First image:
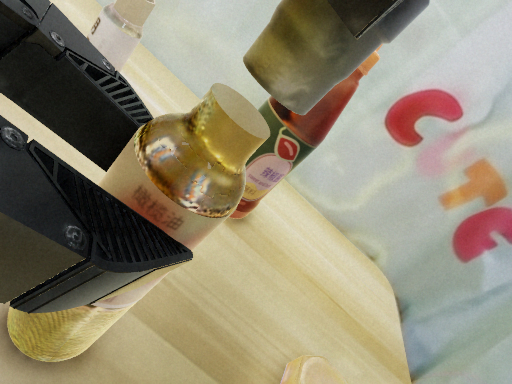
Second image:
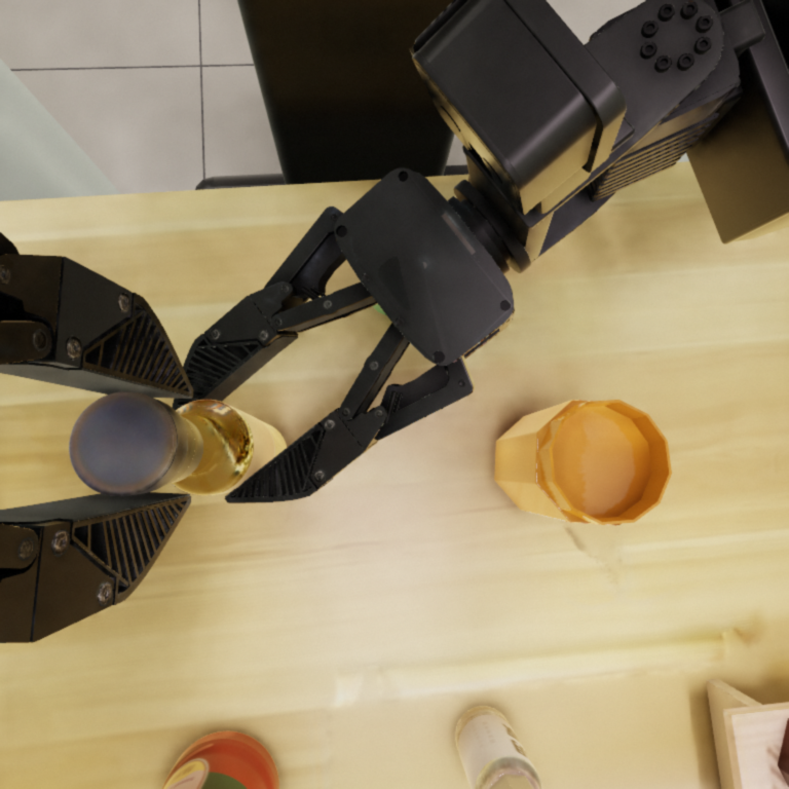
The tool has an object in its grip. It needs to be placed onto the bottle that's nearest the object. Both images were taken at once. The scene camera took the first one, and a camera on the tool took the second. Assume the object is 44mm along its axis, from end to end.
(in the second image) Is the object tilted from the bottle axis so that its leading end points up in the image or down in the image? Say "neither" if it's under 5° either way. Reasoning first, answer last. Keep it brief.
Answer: Leading end at (169, 449)
30 mm back along its center line: (140, 446)
If it were straight, that would be at (138, 445)
The difference has a component of 0.5 px down in the image
At about 2.99 px/mm, that's 0.5 / 2.99 = 0.2 mm
Its tail end leans asin(0.2 / 30) = 0° that way
=> neither
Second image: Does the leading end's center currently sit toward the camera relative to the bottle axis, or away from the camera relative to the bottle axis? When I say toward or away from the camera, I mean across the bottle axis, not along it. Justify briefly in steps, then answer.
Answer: The second image: leading end at (169, 449), bottle at (185, 444)
The first image: leading end at (274, 86), bottle at (242, 110)
Let g be the gap along the axis, d the offset away from the second image's camera, and s the offset downward in the second image
s ≈ 2.8 mm
In the second image it looks 5.5 mm out along the axis: 0.3 g + 0.95 d - 0.02 s = 5.5
In the first image it looks 12.5 mm out along the axis: 0.95 g - 0.09 d + 0.31 s = 12.5
Solving: g = 12.4 mm, d = 1.9 mm
=> Away
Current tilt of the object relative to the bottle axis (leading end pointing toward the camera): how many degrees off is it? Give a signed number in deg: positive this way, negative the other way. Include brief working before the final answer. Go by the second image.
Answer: If it were straight, the object would be seen about 19° from end-on
It's seen about 17° from end-on
Its tail end leans 19 - 17 = 2° toward the camera, so its leading end points away from the camera
=> -2
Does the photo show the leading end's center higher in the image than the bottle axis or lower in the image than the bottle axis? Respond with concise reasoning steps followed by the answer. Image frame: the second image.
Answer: Leading end at (169, 449), bottle at (185, 444)
Gap along the axis ≈ 12.5 mm
Pushed straight on, it lands at (179, 450)
Its miss has a component of 6.7 px down in the image
Scale that way ≈ 2.43 px/mm
Offset = 6.7 / 2.43 = 2.8 mm
=> Lower
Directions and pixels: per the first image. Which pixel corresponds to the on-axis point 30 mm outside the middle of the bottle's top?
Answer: (308, 36)
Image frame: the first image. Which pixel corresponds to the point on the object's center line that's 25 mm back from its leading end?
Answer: (332, 19)
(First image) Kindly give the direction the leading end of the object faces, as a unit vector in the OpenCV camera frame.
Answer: [-0.64, 0.63, 0.44]
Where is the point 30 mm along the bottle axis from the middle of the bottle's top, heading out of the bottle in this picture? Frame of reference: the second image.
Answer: (159, 440)
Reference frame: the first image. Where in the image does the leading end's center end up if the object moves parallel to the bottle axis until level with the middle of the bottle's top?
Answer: (249, 114)
